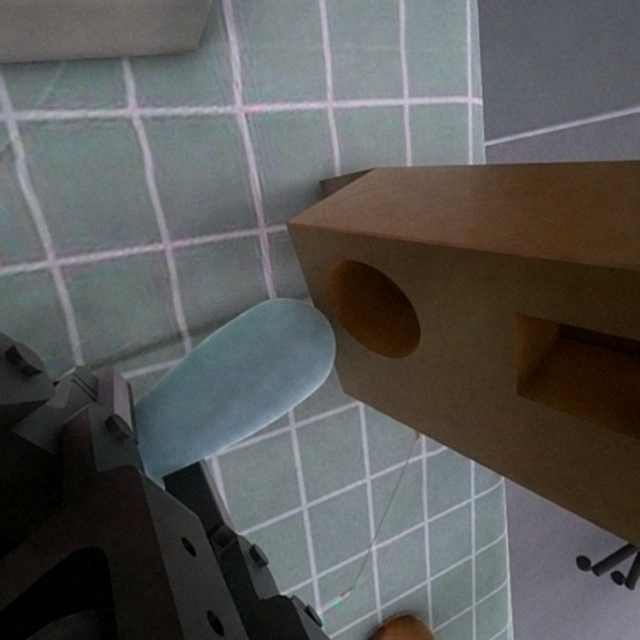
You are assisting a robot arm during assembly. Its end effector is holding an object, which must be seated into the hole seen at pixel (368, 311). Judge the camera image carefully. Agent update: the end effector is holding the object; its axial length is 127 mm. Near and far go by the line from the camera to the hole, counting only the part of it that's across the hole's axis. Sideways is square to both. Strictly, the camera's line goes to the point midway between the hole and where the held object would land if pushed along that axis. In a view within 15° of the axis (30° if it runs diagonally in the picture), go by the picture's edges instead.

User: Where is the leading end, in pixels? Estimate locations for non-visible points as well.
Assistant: (323, 320)

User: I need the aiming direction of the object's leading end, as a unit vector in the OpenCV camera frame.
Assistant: [0.76, -0.53, 0.37]

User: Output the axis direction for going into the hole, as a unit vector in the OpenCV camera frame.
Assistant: [0.69, -0.55, 0.47]

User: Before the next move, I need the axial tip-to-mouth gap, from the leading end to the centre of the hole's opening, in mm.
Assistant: 1.6

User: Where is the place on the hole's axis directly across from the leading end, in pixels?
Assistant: (365, 314)

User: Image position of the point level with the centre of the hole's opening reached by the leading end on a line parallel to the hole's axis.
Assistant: (327, 318)

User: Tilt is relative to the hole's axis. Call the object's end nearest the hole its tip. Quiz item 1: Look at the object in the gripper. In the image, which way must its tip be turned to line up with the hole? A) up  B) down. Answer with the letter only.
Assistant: A

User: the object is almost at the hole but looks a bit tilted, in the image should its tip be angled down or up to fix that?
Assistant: its tip should be angled up.

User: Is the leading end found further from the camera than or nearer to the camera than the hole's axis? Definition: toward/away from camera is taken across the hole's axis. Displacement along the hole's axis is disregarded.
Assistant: Further

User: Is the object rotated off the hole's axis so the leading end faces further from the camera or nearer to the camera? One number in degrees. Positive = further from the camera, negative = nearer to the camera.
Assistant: -6

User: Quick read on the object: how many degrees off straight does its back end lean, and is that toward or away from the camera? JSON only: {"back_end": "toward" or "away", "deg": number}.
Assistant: {"back_end": "away", "deg": 6}
